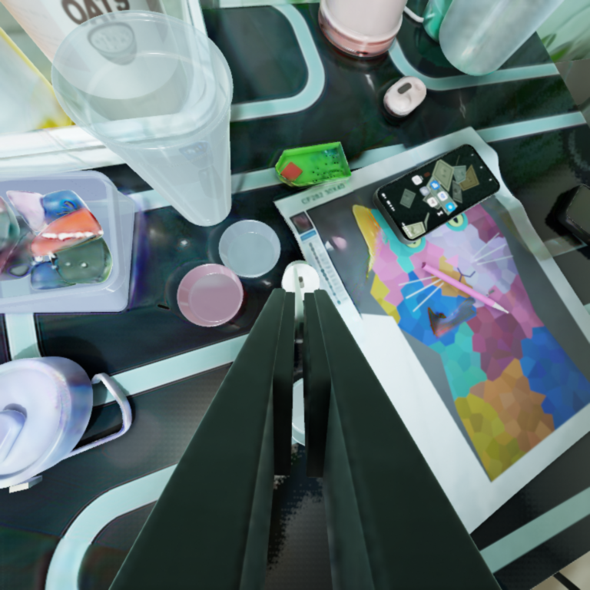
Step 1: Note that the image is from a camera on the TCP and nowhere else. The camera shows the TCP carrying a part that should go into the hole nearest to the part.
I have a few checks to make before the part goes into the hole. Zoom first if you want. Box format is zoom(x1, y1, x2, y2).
zoom(240, 220, 340, 320)
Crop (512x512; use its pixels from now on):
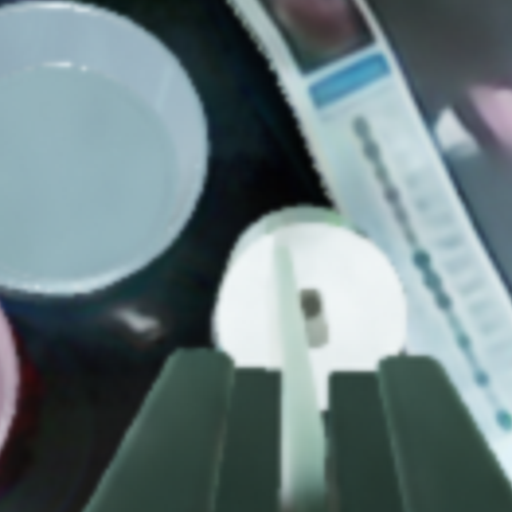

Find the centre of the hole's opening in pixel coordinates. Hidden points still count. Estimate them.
(312, 318)

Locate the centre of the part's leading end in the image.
(278, 271)

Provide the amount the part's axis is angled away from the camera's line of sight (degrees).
10

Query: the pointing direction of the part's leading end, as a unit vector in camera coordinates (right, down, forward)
[-0.02, -0.26, 0.97]

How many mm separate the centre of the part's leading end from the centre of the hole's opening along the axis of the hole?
Unclear from nearly end-on: roughly 0 to 11 mm. A side view would help.

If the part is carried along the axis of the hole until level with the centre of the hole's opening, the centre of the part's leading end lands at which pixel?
(278, 270)

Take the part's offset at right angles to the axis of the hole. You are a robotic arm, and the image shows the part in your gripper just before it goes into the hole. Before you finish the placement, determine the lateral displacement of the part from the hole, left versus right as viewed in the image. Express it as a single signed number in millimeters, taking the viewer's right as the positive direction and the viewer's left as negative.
-5.1 mm

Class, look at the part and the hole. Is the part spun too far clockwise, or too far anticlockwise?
clockwise

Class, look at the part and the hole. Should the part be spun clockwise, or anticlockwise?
anticlockwise

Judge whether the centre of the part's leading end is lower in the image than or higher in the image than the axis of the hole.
Higher

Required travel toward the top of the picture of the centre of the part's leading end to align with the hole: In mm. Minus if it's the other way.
-7.4

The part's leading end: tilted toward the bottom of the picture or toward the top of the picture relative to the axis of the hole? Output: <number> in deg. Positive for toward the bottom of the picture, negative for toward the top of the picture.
-3

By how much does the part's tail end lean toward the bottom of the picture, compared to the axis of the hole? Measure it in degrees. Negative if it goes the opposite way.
3
